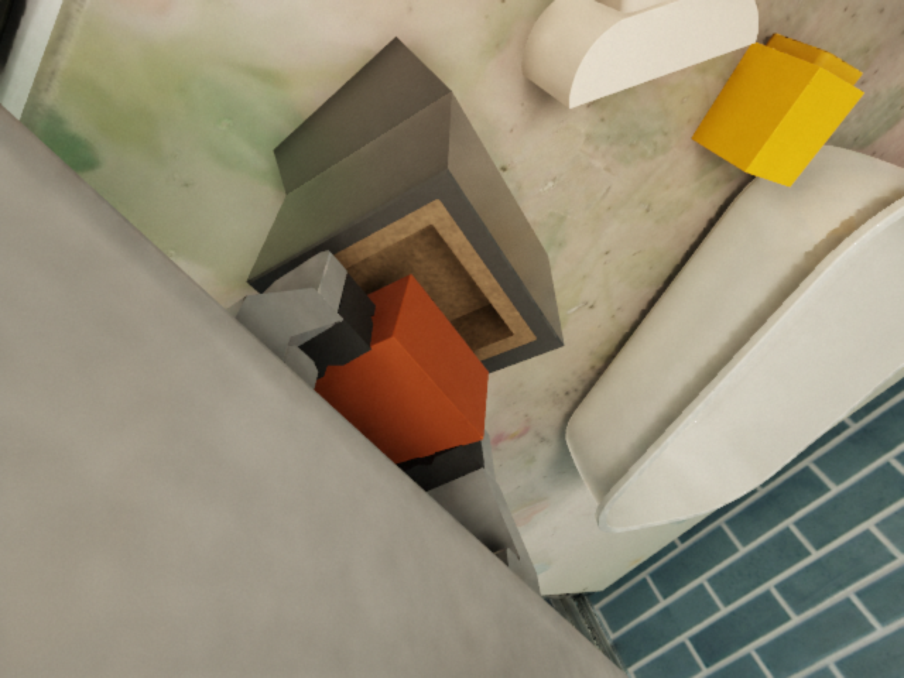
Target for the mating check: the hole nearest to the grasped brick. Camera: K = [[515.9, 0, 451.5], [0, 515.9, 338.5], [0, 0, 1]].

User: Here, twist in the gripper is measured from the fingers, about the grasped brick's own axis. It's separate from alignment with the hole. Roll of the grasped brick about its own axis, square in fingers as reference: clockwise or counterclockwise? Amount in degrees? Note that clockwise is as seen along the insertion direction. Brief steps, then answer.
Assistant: Across its leading end, its midline runs from [364, 296] to [430, 371]
Square in the fingers, that would run from [364, 296] to [430, 371]
So it's rolled about 0°
So: 0°
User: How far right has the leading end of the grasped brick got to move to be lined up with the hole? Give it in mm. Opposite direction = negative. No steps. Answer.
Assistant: +1.6
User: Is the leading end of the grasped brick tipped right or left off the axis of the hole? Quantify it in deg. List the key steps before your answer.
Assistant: Leading end at [399, 336]
20 mm back along its center line: [382, 399]
If it were straight, that would be at [390, 404]
The difference has a component of 9.3 px left
At about 4.81 px/mm, that's 9.3 / 4.81 = 1.9 mm
Its back end leans asin(1.9 / 20) = 5° that way, so its leading end points right
So: Right, 5°
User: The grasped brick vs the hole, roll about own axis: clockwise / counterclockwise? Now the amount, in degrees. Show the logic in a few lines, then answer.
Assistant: Across its leading end, its midline runs from [364, 296] to [430, 371]
Matched to the hole, that would run from [365, 295] to [429, 371]
So it's rolled about 1° counterclockwise
So: Counterclockwise, 1°
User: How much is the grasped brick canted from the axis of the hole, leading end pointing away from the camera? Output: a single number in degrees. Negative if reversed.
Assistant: +3
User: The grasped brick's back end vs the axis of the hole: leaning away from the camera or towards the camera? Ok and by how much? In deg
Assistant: Towards, 3°
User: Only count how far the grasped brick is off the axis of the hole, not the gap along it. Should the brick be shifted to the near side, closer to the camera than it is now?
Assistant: Yes
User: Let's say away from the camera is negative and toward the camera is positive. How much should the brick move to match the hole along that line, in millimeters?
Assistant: +5.2 mm
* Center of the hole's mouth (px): [409, 315]
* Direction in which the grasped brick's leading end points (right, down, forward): [0.11, -0.67, 0.74]
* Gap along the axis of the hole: 2.0 mm
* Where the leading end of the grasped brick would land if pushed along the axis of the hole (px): [400, 330]
